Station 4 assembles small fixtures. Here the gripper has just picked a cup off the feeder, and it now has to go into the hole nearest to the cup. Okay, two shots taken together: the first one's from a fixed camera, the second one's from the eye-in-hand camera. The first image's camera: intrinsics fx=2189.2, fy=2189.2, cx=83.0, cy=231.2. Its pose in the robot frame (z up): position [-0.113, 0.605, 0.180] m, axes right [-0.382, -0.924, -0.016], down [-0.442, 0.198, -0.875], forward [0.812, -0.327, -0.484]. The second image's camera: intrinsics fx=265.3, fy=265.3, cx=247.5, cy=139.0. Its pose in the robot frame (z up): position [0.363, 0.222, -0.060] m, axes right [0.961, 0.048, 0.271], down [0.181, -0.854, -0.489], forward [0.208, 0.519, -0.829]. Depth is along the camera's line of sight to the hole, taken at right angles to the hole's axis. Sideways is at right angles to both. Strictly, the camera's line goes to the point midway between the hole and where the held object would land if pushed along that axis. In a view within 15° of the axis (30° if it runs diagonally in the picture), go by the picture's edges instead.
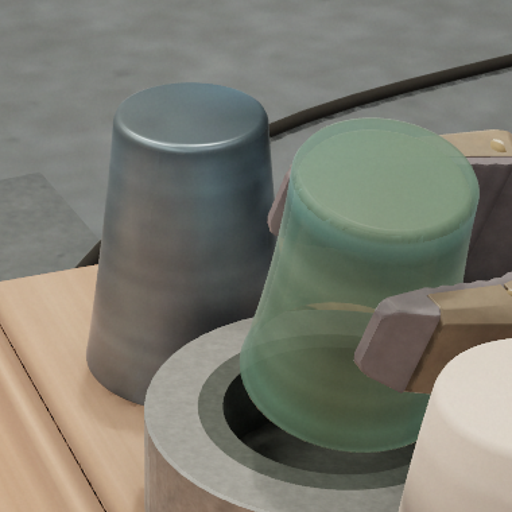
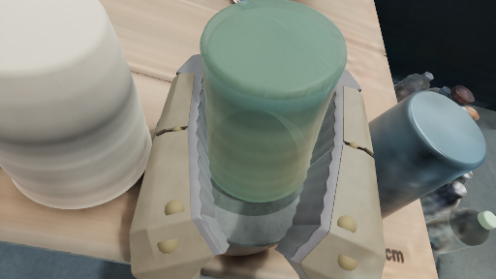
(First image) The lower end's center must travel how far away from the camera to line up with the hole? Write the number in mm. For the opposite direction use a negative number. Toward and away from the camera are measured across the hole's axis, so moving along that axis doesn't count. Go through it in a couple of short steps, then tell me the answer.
The first image: lower end at (347, 373), hole at (337, 407)
The second image: lower end at (258, 150), hole at (248, 149)
Let g be the gap along the axis, d the offset away from the first image's camera, and s the offset to the right in the first image
s ≈ 2.5 mm
In the first image it looks 11.1 mm out along the axis: 0.83 g + 0.55 d = 11.1
In the second image it looks 5.5 mm across the axis (right is positive): 0.99 d - 0.1 s = 5.5
Solving: g = 9.5 mm, d = 5.8 mm
Answer: -5.8
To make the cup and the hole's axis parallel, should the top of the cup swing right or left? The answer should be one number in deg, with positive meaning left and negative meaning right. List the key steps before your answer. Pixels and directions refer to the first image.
Lower end at (347, 373)
50 mm back along its center line: (369, 259)
If it were straight, that would be at (353, 238)
The difference has a component of 16.6 px right
At about 3.26 px/mm, that's 16.6 / 3.26 = 5.1 mm
Its top leans asin(5.1 / 50) = 6° that way, so its lower end points left
Answer: +6
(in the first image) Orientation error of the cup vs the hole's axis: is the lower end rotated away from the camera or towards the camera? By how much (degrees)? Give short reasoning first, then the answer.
Lower end at (347, 373)
50 mm back along its center line: (369, 259)
If it were straight, that would be at (353, 238)
The difference has a component of 16.7 px towards the camera
At about 1.58 px/mm, that's 16.7 / 1.58 = 10.6 mm
Its top leans asin(10.6 / 50) = 12° that way, so its lower end points away from the camera
Answer: Away, 12 degrees
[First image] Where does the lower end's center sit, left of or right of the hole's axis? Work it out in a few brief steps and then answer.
Lower end at (347, 373), hole at (337, 407)
Gap along the axis ≈ 9.5 mm
Pushed straight in, it lands at (345, 398)
Its miss has a component of 7.7 px right
Scale that way ≈ 3.12 px/mm
Offset = 7.7 / 3.12 = 2.5 mm
Answer: Right
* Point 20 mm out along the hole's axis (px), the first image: (340, 355)
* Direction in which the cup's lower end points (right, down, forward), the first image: [-0.06, 0.74, 0.67]
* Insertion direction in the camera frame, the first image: [0.02, 0.87, 0.48]
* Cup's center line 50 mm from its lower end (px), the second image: (265, 98)
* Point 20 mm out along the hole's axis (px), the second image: (257, 134)
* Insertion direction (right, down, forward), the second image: [-0.27, 0.49, 0.83]
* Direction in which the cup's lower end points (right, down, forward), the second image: [-0.04, 0.53, 0.85]
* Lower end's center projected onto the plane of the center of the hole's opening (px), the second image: (253, 156)
